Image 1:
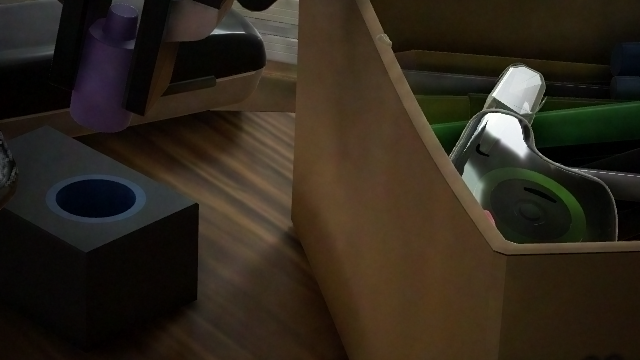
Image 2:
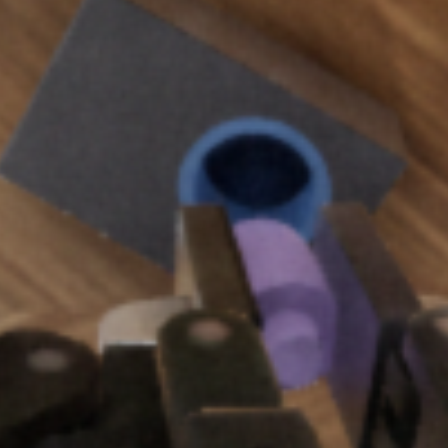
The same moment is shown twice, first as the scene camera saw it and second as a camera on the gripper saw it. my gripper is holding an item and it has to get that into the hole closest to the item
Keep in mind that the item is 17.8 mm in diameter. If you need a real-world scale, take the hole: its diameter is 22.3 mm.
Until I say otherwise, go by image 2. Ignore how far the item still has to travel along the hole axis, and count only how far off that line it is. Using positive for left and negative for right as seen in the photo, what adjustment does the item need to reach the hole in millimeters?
+2 mm
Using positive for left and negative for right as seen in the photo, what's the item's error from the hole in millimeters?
-2 mm
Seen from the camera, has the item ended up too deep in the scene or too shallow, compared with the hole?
Too deep
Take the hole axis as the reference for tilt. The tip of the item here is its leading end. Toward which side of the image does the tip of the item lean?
Left
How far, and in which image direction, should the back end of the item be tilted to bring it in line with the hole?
11.5° to the left
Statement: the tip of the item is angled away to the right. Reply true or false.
false
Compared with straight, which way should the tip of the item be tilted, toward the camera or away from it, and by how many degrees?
Toward the camera, 2.2°
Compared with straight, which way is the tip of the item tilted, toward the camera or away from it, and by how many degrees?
Away from the camera, 2.2°
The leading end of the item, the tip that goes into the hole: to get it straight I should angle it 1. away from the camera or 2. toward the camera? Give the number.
2
